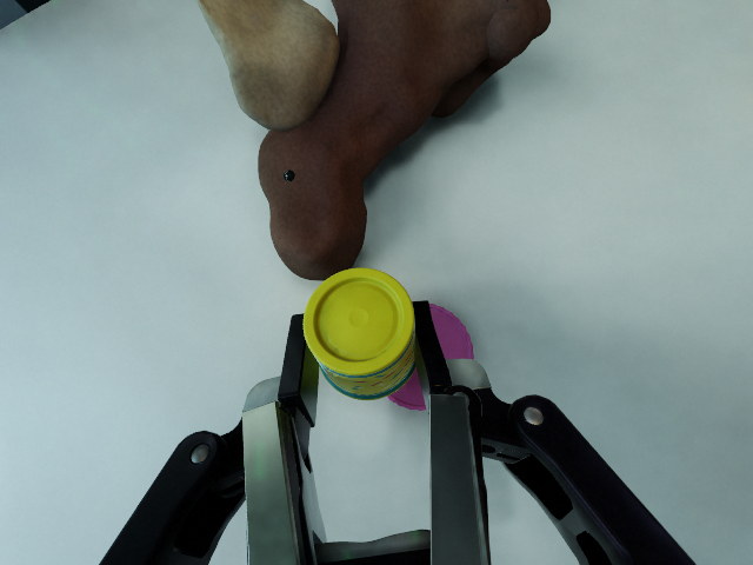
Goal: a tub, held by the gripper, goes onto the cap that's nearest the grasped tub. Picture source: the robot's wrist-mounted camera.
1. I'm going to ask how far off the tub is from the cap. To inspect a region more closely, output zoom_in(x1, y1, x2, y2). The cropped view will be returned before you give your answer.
zoom_in(230, 170, 560, 500)
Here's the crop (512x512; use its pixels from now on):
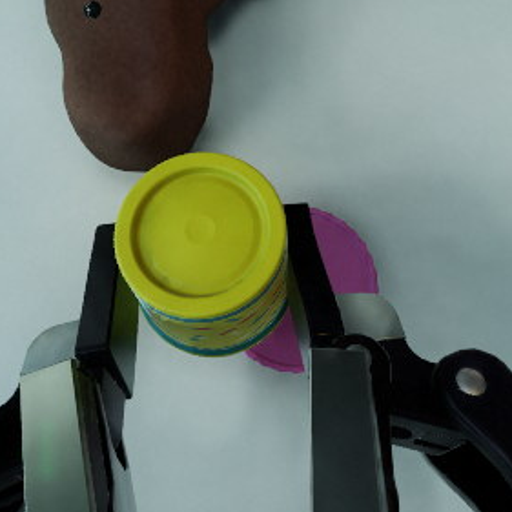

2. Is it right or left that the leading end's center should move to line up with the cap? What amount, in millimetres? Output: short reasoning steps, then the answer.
Leading end at (215, 275), cap at (297, 287)
Gap along the axis ≈ 9.8 mm
Pushed straight on, it lands at (214, 274)
Its miss has a component of 82.9 px left
Scale that way ≈ 3.09 px/mm
Offset = 82.9 / 3.09 = 26.8 mm
Final answer: 26.8 mm right

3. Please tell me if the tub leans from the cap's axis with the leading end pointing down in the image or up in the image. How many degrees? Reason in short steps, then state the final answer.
Leading end at (215, 275)
30 mm back along its center line: (206, 248)
If it were straight, that would be at (221, 278)
The difference has a component of 29.9 px up in the image
At about 4.18 px/mm, that's 29.9 / 4.18 = 7.2 mm
Its tail end leans asin(7.2 / 30) = 14° that way, so its leading end points down in the image
Final answer: 14° down

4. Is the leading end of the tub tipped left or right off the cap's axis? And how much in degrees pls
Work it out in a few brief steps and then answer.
Leading end at (215, 275)
30 mm back along its center line: (206, 248)
If it were straight, that would be at (221, 278)
The difference has a component of 14.6 px left
At about 4.11 px/mm, that's 14.6 / 4.11 = 3.6 mm
Its tail end leans asin(3.6 / 30) = 7° that way, so its leading end points right
Final answer: 7° right

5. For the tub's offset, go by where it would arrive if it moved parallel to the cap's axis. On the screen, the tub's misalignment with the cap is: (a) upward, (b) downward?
(a) upward

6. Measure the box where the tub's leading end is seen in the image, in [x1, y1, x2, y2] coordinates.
[138, 203, 293, 357]

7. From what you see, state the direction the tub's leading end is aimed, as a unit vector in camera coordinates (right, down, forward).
[0.05, 0.40, 0.91]
